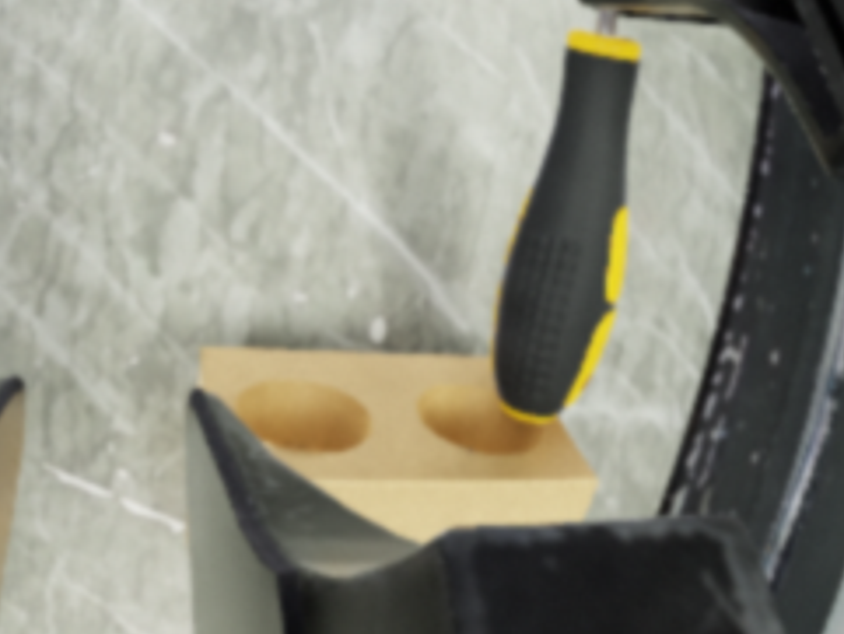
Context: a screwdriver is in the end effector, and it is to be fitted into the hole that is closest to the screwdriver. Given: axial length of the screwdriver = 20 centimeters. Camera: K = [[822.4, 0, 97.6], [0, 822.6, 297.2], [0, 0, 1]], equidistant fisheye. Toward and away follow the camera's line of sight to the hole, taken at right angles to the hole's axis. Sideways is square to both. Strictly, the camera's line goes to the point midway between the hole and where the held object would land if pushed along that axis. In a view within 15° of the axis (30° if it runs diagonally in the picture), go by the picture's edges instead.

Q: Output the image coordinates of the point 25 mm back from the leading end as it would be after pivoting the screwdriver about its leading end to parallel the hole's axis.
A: [552, 328]

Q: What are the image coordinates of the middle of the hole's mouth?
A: [480, 417]

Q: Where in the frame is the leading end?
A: [528, 408]

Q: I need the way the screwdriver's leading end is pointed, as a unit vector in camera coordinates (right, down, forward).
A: [-0.01, 0.91, 0.42]

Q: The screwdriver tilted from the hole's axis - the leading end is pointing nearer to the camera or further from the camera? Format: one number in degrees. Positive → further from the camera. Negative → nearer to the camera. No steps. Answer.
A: -1.4

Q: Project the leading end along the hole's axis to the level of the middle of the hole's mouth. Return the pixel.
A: [525, 417]
